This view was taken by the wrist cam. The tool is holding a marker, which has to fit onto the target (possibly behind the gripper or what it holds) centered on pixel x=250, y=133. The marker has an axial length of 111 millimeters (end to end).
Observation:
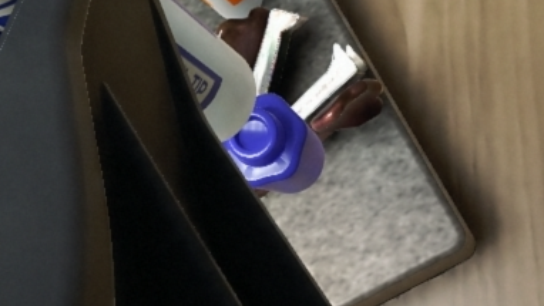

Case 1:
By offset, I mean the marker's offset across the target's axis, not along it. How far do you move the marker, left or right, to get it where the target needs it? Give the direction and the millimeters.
2.7 mm left
